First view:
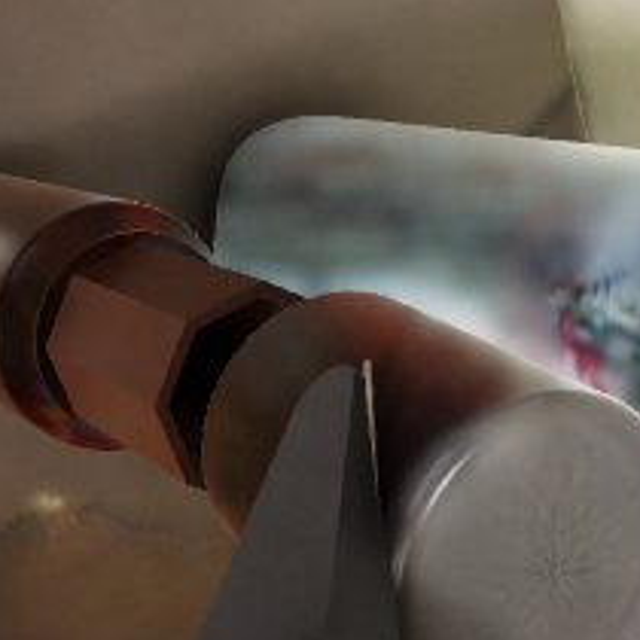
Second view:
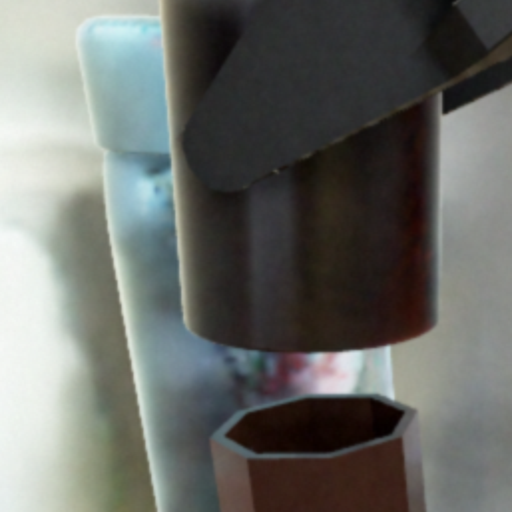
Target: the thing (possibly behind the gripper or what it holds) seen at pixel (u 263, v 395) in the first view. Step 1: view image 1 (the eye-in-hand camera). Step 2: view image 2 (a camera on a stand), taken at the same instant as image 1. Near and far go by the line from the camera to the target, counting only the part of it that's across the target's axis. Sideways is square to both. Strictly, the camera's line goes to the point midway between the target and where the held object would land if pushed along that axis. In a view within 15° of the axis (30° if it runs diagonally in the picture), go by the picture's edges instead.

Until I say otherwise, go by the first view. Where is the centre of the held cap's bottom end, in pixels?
x=336, y=434

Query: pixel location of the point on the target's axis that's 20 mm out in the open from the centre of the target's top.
x=357, y=439

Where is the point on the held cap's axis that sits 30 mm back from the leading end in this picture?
x=501, y=536

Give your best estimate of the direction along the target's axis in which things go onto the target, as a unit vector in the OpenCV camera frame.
[-0.50, -0.20, 0.84]

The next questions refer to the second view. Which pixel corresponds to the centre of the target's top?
x=317, y=423

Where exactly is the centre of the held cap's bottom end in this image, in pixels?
x=316, y=318

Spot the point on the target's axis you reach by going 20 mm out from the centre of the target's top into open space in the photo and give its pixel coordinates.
x=298, y=258

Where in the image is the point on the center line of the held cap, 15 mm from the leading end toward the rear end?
x=310, y=191

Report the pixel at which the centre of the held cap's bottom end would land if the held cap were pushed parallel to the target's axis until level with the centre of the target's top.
x=327, y=416

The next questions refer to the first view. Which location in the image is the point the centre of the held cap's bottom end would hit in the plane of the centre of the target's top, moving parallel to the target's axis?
x=280, y=407

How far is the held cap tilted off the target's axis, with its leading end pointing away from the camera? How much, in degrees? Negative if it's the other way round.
0

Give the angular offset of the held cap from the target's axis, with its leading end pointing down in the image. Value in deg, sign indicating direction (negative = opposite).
-4

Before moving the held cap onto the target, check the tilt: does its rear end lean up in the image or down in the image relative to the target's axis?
down

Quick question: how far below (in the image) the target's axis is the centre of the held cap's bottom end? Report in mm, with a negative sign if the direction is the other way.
+0.4

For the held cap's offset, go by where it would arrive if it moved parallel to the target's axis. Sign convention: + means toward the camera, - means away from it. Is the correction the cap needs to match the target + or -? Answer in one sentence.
The correction is +.

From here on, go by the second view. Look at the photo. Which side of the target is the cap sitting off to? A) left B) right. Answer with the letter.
B

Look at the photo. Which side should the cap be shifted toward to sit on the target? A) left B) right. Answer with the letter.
A
